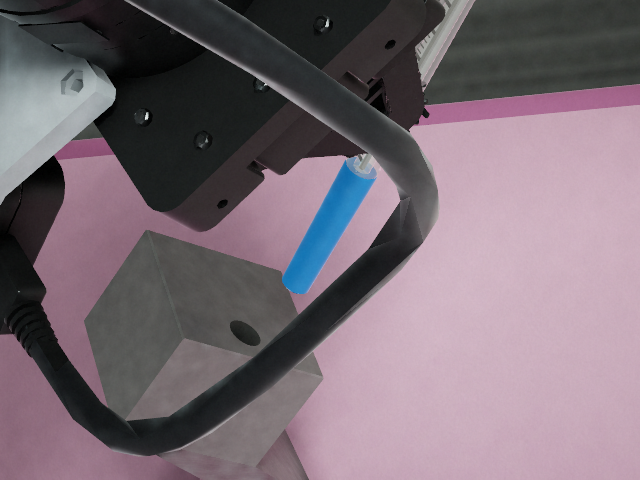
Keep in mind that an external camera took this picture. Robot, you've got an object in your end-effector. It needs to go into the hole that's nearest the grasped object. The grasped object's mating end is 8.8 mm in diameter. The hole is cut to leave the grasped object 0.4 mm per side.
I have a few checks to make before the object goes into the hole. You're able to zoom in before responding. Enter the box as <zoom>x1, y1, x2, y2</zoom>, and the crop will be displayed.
<zoom>160, 170, 460, 470</zoom>
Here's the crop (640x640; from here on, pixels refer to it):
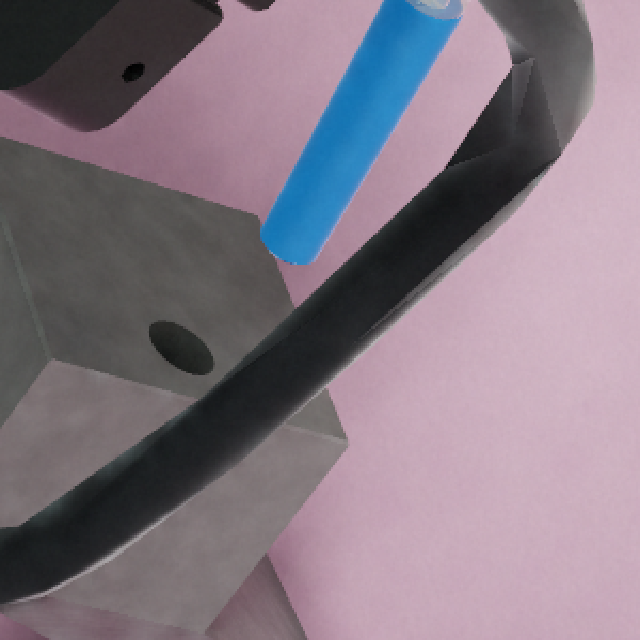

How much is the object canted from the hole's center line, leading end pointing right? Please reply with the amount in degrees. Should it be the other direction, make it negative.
6

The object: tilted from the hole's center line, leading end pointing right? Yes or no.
yes

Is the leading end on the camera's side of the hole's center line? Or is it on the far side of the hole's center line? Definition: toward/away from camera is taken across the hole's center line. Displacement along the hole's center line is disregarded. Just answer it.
camera's side

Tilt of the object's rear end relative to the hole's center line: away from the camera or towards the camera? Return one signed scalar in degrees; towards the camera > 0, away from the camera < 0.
7

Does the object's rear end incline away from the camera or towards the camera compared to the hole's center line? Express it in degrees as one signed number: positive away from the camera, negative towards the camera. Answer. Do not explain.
-7
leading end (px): (286, 247)
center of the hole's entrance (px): (181, 348)
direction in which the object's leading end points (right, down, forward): [-0.42, 0.73, 0.54]
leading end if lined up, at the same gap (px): (278, 216)
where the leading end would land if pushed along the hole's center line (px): (188, 379)
